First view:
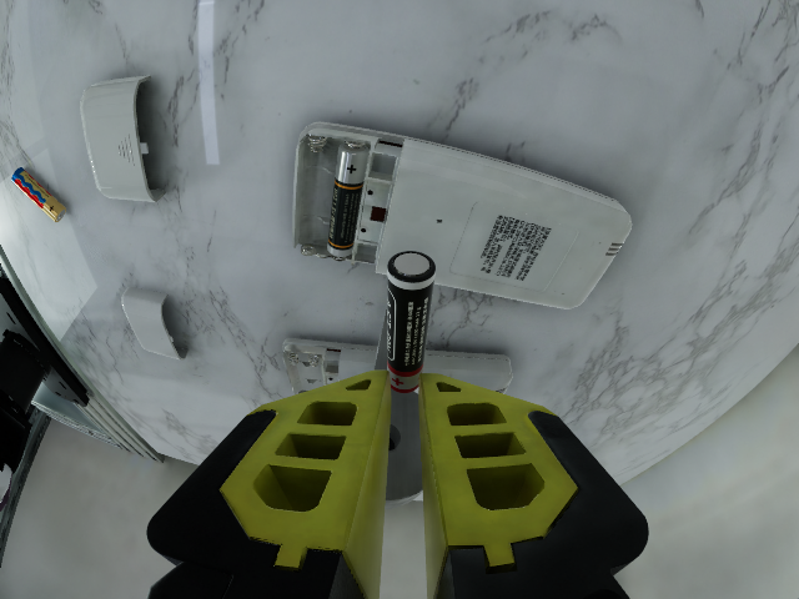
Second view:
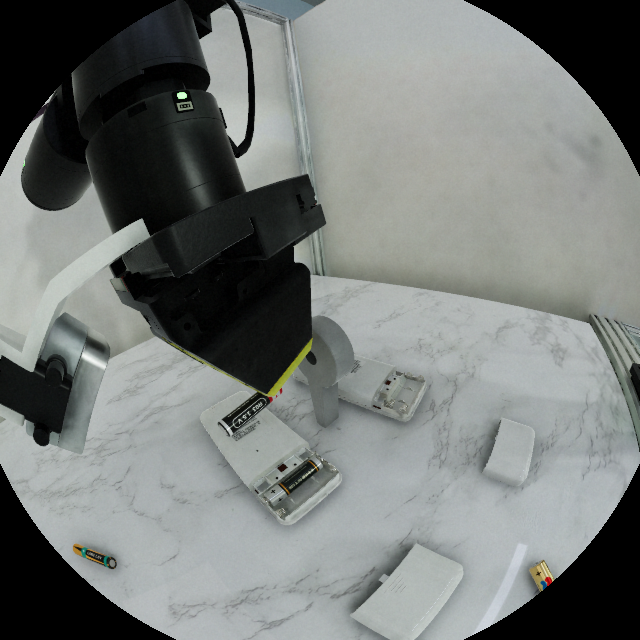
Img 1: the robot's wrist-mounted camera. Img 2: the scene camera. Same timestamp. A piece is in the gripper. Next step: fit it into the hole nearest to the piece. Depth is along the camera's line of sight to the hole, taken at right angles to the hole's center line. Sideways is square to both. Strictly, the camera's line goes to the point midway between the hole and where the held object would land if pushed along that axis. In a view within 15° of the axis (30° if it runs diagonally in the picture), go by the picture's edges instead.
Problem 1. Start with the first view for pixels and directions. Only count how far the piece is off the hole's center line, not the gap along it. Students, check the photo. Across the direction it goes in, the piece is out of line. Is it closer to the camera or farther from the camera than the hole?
Farther

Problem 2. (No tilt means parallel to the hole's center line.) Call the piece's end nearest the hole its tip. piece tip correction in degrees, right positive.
-10

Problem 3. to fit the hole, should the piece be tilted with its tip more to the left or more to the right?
left

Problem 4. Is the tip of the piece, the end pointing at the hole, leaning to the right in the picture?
Yes
